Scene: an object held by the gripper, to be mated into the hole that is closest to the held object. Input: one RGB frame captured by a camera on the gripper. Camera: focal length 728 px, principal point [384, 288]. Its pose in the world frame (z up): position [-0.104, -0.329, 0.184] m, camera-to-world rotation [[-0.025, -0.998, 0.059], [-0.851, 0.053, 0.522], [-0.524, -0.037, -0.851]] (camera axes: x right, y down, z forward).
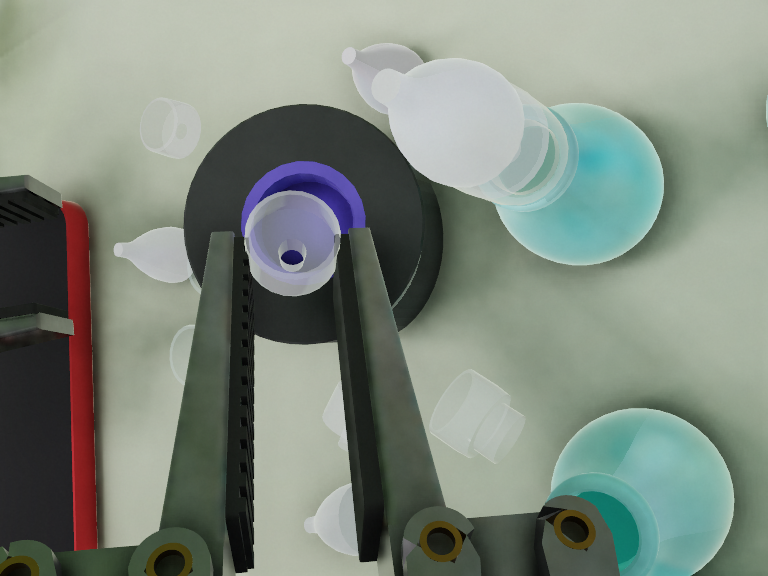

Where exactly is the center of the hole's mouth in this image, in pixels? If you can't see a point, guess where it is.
[303, 222]
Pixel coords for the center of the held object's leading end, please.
[292, 260]
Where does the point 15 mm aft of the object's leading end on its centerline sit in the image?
[293, 237]
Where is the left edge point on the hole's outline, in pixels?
[253, 223]
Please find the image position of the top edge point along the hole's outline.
[303, 173]
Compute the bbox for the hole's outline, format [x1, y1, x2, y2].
[253, 173, 353, 272]
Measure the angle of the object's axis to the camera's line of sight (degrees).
19 degrees
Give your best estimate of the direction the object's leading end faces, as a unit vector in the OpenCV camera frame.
[-0.13, 0.29, 0.95]
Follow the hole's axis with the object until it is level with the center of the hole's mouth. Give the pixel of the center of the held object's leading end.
[301, 266]
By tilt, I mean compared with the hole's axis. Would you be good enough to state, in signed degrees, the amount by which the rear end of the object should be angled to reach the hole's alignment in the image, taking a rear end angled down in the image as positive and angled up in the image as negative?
+13°
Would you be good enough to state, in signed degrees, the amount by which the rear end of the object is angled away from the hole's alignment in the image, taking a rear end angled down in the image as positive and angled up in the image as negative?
-13°
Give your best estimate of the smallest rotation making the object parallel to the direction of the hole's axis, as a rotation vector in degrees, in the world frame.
[-10, -11, -7]
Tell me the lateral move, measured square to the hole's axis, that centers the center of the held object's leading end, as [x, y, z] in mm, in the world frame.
[10.8, -0.5, -0.3]
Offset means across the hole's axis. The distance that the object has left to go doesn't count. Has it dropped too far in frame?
Yes
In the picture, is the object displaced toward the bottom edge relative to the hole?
Yes
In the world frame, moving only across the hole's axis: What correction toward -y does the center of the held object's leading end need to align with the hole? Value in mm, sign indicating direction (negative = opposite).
0
